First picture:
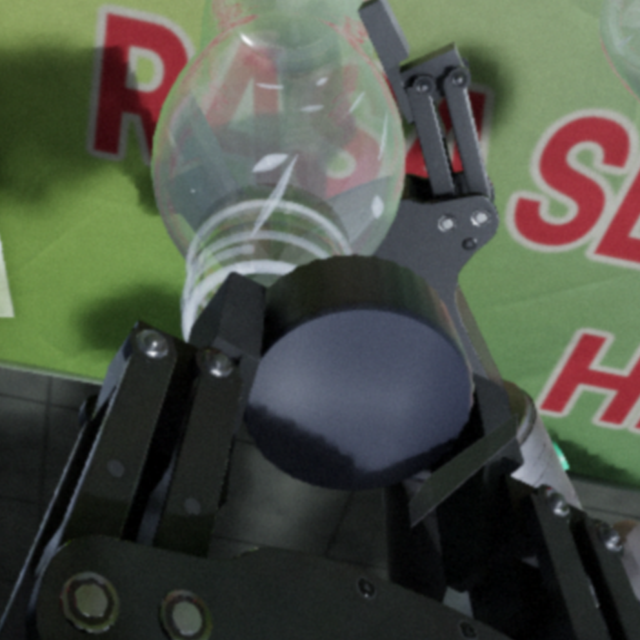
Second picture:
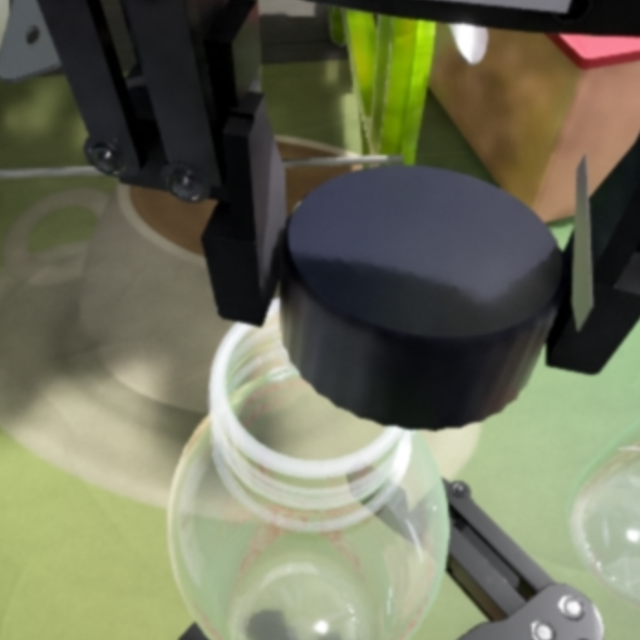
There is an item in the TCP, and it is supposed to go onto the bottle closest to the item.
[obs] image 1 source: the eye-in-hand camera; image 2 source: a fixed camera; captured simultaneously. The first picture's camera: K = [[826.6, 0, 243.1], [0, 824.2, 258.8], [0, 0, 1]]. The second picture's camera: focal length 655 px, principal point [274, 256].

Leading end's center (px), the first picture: [346, 348]
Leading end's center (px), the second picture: [404, 324]
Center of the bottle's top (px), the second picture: [312, 372]
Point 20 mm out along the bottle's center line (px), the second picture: [313, 299]
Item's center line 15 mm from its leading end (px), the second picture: [418, 252]
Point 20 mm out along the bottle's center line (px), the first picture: [257, 406]
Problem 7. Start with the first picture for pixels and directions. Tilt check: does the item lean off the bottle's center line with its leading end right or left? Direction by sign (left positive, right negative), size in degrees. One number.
4
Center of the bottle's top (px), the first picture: [264, 333]
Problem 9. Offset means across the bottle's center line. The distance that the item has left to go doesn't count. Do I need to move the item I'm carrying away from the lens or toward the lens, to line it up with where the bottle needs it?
I need to move it away from the lens.
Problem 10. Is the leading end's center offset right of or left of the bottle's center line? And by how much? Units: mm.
Right, 16 mm
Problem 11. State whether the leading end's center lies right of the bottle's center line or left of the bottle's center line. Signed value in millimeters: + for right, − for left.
16
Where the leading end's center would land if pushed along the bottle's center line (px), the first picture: [345, 330]
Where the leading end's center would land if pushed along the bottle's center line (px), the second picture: [401, 342]
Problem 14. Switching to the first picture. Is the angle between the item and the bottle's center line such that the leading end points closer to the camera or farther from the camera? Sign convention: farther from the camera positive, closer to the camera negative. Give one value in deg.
8
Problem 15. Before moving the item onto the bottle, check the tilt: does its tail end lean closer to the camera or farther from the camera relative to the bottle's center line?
Closer
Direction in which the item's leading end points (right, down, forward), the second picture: [-0.01, 0.76, 0.65]
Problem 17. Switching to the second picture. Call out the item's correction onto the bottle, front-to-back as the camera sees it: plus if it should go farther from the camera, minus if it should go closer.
-8 mm
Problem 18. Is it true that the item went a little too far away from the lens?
Yes
